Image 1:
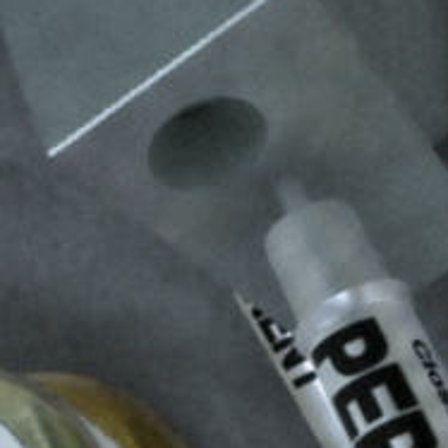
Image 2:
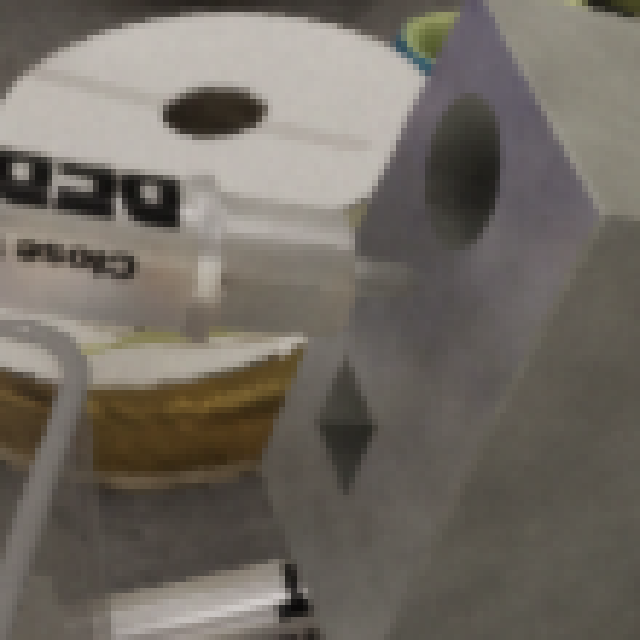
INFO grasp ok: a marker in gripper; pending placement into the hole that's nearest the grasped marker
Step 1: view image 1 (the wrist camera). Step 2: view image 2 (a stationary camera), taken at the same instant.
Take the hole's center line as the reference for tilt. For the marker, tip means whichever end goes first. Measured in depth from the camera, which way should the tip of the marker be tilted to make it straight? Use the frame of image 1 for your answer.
Away from the camera
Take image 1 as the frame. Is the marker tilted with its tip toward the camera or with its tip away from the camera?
It's tilted 4° with its tip toward the camera.
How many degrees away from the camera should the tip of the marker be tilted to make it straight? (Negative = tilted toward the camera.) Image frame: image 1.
4°
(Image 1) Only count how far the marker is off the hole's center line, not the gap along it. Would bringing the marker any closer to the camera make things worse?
No
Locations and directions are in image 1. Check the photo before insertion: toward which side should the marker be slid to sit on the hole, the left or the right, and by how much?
The left, 6.0 mm
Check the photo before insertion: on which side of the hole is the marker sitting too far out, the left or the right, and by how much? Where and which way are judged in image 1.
The right, 6.0 mm
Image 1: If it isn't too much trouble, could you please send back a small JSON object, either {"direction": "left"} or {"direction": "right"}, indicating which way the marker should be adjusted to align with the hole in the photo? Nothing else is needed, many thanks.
{"direction": "left"}
